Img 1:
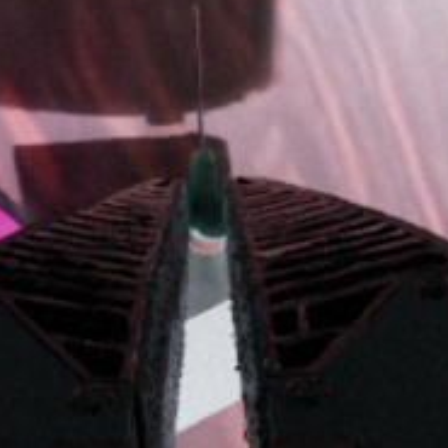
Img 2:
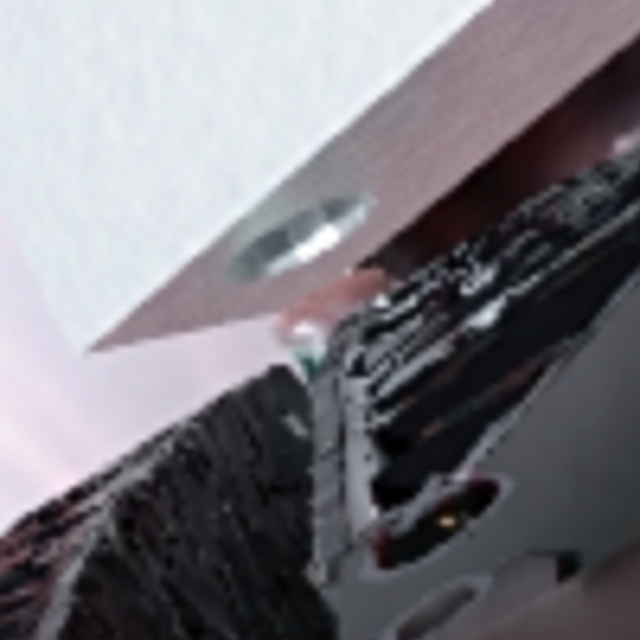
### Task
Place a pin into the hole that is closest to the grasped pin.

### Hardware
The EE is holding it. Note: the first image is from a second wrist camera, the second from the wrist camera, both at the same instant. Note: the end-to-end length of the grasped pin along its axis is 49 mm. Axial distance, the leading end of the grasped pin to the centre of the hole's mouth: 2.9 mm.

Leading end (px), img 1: (208, 237)
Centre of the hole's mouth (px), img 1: (204, 262)
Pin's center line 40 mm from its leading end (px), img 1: (195, 55)
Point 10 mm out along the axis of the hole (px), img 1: (202, 225)
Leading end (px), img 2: (325, 301)
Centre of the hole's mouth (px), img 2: (299, 238)
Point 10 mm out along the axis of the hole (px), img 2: (389, 405)
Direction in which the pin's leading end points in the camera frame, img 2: [-0.48, -0.82, 0.30]
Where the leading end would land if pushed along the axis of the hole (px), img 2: (300, 254)
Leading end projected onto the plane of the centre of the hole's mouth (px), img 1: (208, 248)

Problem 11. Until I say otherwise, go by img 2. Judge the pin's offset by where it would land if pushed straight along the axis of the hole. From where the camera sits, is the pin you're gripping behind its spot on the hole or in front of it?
Behind

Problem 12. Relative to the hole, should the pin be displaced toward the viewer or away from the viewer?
Toward the viewer

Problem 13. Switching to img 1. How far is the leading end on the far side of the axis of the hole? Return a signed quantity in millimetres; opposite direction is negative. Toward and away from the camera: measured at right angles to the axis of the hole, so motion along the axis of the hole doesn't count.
+2.9

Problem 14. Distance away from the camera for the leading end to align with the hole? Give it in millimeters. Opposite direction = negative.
-2.9

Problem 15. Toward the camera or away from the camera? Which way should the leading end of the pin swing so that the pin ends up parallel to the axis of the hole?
Away

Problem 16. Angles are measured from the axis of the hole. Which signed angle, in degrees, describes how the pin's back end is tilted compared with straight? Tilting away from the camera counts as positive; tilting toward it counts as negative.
+2°
